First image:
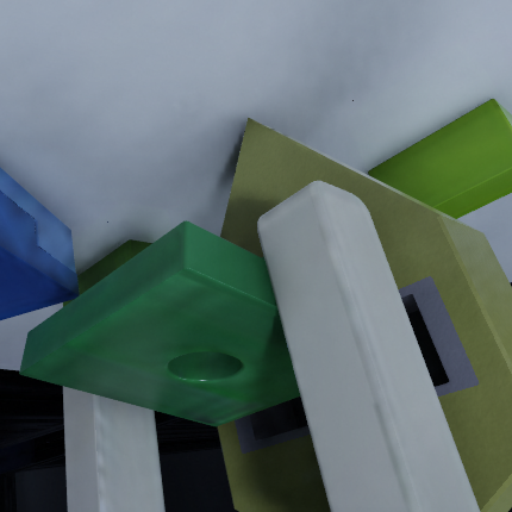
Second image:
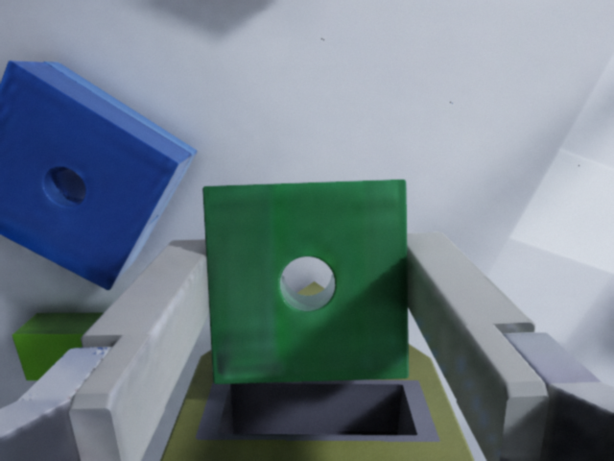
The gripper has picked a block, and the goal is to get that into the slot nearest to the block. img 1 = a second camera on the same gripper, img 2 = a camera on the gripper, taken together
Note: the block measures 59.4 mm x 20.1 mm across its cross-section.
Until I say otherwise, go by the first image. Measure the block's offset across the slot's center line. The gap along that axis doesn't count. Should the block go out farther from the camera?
No
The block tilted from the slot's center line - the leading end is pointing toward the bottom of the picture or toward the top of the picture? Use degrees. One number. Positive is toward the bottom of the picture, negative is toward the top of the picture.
15
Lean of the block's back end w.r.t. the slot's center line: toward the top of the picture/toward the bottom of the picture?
Up
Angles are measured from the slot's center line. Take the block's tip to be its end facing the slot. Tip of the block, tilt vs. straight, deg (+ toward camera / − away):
7°
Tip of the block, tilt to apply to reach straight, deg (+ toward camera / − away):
-7°
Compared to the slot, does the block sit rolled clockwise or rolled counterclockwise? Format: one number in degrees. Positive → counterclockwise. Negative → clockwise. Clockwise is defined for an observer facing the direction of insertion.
0
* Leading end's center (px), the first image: (291, 359)
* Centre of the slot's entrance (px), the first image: (328, 372)
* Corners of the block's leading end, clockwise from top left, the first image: (214, 357), (377, 280), (397, 361), (215, 427)
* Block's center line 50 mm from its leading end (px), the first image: (134, 298)
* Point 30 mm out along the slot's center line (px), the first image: (258, 376)
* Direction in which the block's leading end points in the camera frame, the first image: [0.75, 0.43, 0.50]
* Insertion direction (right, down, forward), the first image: [0.69, 0.23, 0.69]
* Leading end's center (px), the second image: (310, 367)
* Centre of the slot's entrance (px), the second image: (316, 407)
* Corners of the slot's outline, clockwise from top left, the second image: (230, 383), (402, 384), (417, 435), (217, 433)
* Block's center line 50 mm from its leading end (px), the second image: (305, 215)
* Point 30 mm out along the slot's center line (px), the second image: (318, 330)
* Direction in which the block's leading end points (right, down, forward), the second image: [0.03, 1.00, 0.08]
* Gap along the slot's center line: 12.2 mm
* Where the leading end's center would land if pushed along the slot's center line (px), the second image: (310, 397)
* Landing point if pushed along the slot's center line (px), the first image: (317, 358)
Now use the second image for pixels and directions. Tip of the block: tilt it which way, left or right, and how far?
3° to the left
